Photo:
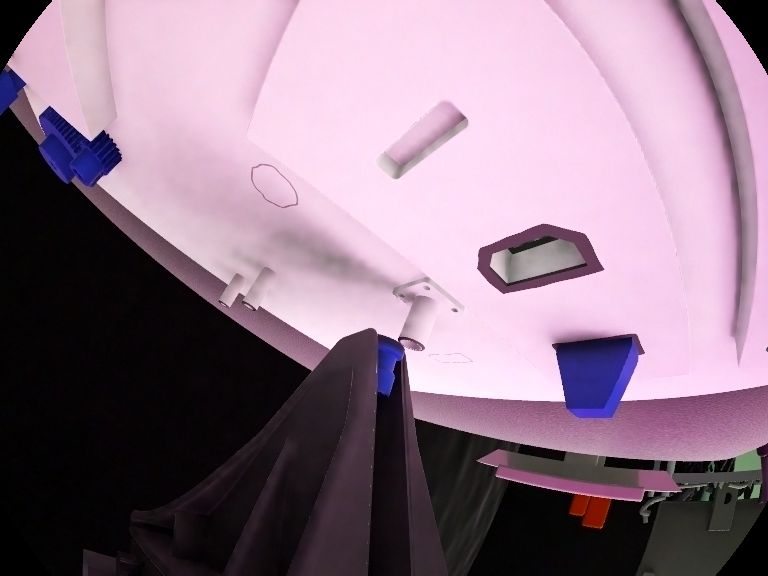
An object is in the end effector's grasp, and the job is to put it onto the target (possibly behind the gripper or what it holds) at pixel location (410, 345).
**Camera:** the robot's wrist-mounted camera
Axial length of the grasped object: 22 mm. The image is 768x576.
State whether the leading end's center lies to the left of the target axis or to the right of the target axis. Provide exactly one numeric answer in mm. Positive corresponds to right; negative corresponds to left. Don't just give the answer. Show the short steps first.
Leading end at x=382, y=342, target at x=410, y=345
Gap along the axis ≈ 2.5 mm
Pushed straight on, it lands at x=385, y=334
Its miss has a component of 27.0 px left
Scale that way ≈ 3.43 px/mm
Offset = 27.0 / 3.43 = 7.9 mm
So: -7.9

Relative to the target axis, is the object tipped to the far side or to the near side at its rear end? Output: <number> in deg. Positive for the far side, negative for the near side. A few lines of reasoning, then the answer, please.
Leading end at x=382, y=342
10 mm back along its center line: x=372, y=374
If it were straight, that would be at x=369, y=373
The difference has a component of 0.1 px to the near side
At about 0.64 px/mm, that's 0.1 / 0.64 = 0.2 mm
Its rear end leans asin(0.2 / 10) = 1° that way, so its leading end points to the far side
So: -1

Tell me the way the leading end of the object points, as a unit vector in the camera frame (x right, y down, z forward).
[0.29, -0.84, 0.46]

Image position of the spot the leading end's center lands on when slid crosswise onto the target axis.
x=407, y=352
